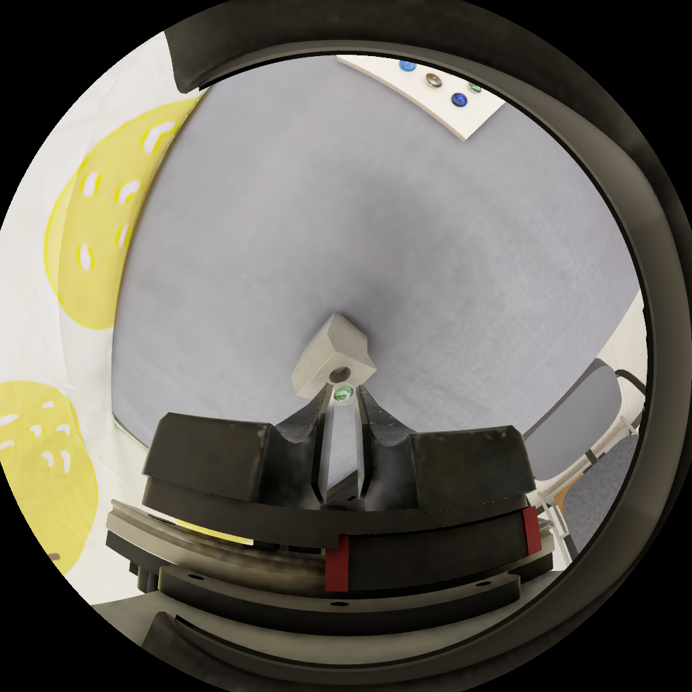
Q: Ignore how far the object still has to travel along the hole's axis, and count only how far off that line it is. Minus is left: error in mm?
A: -3 mm

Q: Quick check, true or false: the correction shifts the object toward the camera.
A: False
